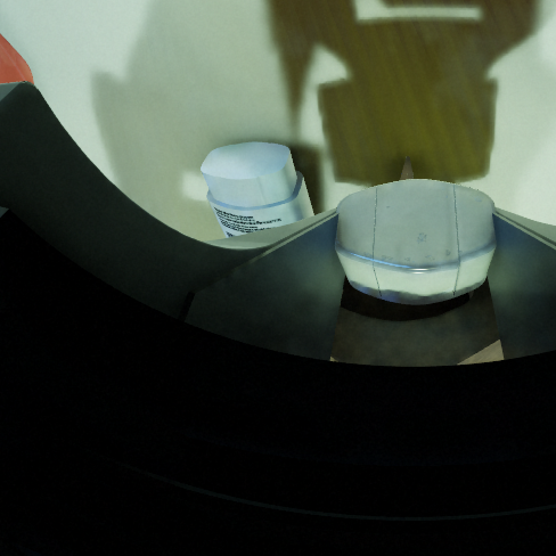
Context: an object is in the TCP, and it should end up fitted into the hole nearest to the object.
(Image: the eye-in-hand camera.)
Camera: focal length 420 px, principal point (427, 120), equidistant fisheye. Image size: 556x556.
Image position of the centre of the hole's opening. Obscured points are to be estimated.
(401, 279)
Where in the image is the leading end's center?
(416, 260)
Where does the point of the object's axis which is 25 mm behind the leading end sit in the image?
(415, 223)
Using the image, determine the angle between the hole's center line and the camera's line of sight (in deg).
34.9 degrees
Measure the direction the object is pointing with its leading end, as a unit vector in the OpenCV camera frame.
[0.00, 0.69, 0.73]
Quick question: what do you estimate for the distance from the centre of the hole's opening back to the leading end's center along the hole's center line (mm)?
5.0 mm
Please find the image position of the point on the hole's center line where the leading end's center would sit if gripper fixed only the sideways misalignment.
(400, 270)
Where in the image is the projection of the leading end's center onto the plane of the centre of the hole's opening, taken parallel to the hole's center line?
(417, 269)
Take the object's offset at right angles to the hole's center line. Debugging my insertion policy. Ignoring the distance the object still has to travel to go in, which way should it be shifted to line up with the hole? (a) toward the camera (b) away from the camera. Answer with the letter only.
a
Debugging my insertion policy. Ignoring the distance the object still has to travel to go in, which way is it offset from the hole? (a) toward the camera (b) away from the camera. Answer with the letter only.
b
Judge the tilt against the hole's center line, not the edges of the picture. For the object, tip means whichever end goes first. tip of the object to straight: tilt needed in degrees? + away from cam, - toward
-13.0°
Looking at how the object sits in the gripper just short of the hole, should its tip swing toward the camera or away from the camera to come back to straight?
Its tip should swing 13.0° toward the camera.
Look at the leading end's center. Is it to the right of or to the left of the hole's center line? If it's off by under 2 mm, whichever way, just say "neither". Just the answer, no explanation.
right
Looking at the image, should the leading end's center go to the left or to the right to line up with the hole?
left
